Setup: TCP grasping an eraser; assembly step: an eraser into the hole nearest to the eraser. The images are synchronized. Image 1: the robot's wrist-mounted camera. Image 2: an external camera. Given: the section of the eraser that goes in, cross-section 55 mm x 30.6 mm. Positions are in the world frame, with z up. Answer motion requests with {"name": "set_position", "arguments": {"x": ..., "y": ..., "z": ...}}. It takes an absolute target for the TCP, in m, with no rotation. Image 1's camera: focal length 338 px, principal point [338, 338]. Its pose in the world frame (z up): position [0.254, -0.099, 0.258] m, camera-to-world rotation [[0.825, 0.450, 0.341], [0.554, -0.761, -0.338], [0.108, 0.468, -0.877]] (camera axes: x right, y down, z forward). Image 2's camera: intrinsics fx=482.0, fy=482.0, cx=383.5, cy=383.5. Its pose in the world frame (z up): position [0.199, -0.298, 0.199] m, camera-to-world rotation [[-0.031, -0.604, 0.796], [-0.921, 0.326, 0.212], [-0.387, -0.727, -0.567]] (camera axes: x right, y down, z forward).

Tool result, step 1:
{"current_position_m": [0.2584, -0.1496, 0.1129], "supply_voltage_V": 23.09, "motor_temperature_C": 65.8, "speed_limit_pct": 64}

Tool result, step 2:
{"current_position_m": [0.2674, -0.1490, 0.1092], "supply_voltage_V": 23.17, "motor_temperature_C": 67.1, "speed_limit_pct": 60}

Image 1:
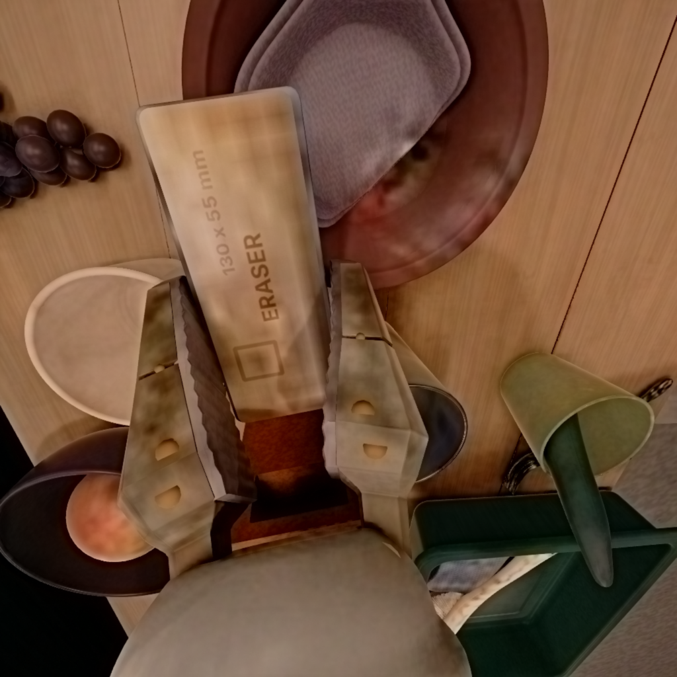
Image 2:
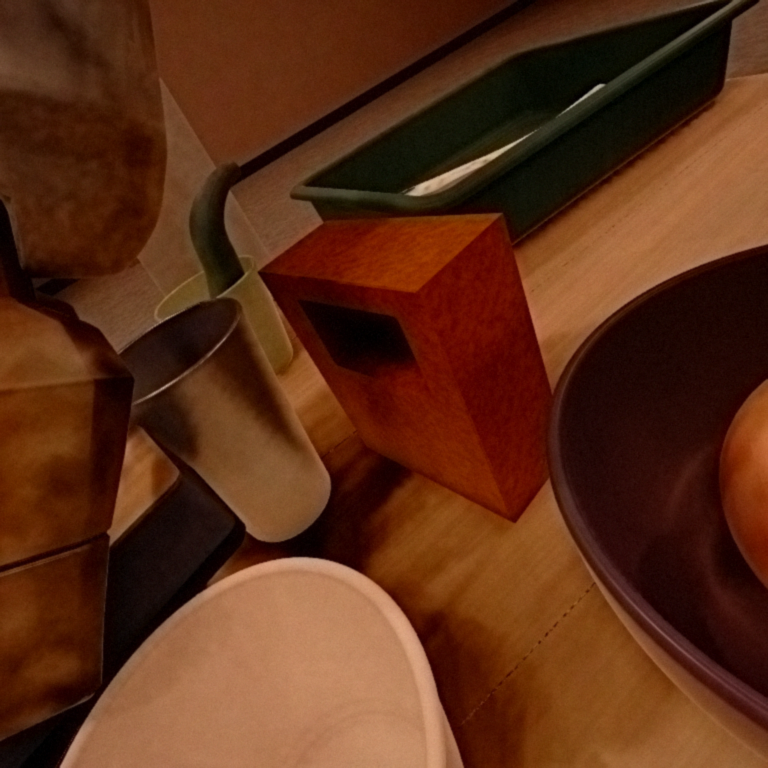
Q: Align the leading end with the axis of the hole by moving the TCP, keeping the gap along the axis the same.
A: {"name": "set_position", "arguments": {"x": 0.2588, "y": -0.1568, "z": 0.1081}}
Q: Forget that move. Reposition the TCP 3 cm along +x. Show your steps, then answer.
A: Now at [0.2674, -0.1490, 0.1092]
Move by [0.0300, 0.0000, 0.0000]
x: 0.2674 + 0.0300 = 0.2974
y: -0.1490 + 0.0000 = -0.1490
z: 0.1092 + 0.0000 = 0.1092
Final answer: {"name": "set_position", "arguments": {"x": 0.2974, "y": -0.1490, "z": 0.1092}}
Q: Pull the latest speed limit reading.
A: 60%
